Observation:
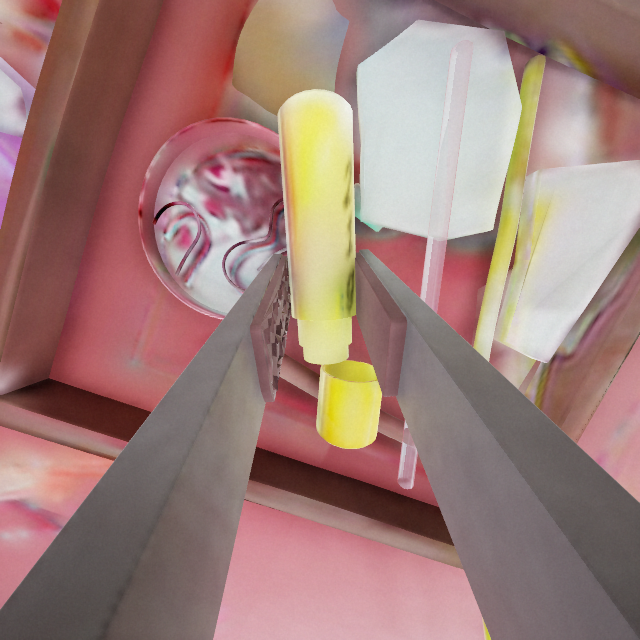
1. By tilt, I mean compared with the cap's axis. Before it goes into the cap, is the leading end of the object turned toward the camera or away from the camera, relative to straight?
away
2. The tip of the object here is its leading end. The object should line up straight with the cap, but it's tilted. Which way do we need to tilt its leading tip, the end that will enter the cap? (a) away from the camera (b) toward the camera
b
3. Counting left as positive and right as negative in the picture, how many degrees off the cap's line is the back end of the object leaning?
7°
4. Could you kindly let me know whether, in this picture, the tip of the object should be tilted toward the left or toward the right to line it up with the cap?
The tip should be tilted toward the left.
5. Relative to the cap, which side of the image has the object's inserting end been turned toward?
Right
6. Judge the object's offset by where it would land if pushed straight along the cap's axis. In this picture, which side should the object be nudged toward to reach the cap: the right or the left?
It should be nudged toward the right.
